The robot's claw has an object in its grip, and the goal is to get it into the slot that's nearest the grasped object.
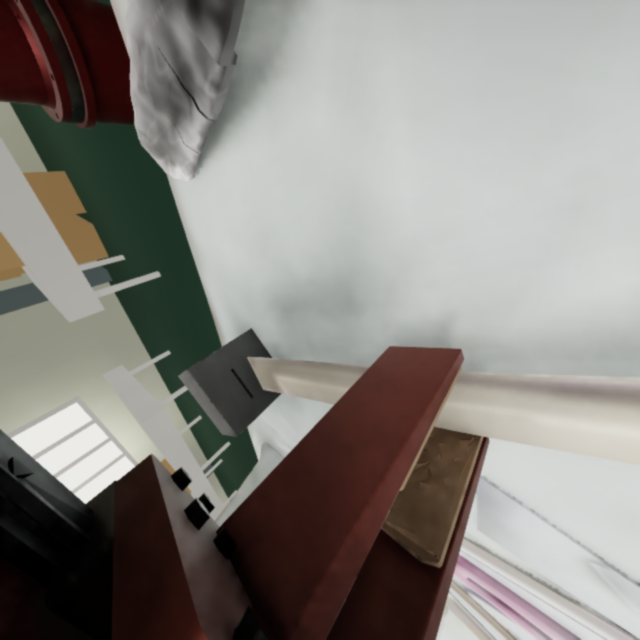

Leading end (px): [255, 373]
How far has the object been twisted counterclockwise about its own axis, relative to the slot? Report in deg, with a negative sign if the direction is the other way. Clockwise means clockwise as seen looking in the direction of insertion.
-4
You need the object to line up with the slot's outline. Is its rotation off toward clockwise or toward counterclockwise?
It's off toward clockwise.
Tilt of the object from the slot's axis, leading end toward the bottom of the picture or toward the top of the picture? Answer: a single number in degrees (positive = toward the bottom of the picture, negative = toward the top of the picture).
-13
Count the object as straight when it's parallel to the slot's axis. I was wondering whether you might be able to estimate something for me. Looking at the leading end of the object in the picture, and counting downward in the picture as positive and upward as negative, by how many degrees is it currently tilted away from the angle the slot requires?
-13°
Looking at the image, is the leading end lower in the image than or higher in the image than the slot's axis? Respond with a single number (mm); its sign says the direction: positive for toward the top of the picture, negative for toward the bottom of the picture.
+3.9
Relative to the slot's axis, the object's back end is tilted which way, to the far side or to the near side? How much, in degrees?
4° to the far side
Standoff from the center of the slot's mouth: 18.0 mm
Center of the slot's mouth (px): [242, 383]
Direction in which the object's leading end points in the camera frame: [-0.70, 0.10, 0.71]
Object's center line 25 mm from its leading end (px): [277, 376]
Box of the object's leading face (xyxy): [246, 356, 263, 389]
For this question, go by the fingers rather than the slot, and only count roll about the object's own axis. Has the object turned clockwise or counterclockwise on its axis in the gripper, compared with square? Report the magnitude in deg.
7° clockwise
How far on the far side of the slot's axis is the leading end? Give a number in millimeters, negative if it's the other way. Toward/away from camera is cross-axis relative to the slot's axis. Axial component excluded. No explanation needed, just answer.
+3.4
